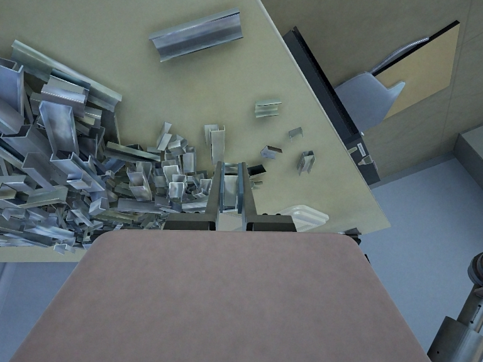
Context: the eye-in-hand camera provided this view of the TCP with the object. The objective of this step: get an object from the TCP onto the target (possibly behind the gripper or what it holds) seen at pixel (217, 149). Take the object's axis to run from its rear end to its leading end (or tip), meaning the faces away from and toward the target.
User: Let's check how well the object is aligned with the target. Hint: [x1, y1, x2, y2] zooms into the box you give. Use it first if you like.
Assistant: [180, 100, 300, 220]
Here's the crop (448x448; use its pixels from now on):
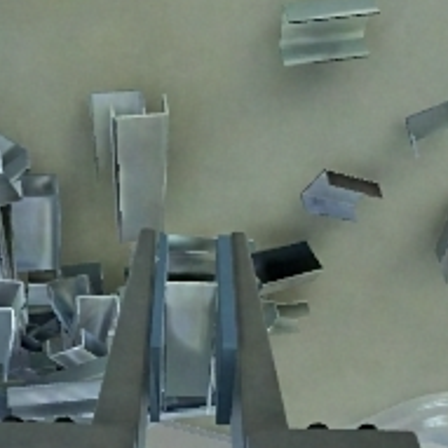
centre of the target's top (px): (141, 186)
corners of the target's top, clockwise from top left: (111, 118), (169, 114), (165, 239), (118, 243)
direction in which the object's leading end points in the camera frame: [-0.01, -0.80, 0.60]
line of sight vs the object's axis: 56 deg
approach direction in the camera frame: [-0.18, -0.86, 0.48]
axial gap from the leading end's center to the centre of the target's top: 34.4 mm
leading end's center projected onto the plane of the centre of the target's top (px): (170, 232)
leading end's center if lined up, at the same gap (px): (159, 305)
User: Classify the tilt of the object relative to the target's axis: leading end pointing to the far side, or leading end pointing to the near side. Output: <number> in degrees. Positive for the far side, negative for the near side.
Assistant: 8
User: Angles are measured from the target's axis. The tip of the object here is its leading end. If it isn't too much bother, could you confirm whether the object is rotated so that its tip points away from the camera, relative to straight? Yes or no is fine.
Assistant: Yes
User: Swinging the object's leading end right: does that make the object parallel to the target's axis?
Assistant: no
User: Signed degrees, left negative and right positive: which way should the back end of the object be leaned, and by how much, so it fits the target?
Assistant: +9°
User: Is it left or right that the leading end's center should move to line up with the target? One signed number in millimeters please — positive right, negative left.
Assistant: -5.5
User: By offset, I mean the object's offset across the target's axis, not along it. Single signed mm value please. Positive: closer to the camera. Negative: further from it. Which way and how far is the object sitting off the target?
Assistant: -22.0
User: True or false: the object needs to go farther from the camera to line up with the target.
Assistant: False
